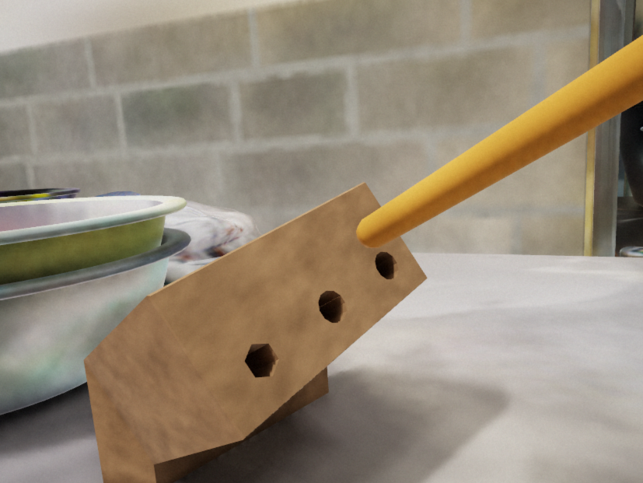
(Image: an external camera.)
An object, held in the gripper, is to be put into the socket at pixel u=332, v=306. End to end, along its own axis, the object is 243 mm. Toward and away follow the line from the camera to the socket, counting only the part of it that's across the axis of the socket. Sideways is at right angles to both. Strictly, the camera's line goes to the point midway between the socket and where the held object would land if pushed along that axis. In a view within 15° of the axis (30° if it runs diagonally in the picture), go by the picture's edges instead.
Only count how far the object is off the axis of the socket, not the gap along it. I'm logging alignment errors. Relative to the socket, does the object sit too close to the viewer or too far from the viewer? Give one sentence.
It sits too close to the viewer.
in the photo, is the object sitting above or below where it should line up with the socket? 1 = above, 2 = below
1
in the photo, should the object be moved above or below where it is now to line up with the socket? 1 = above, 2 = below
2
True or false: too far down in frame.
False
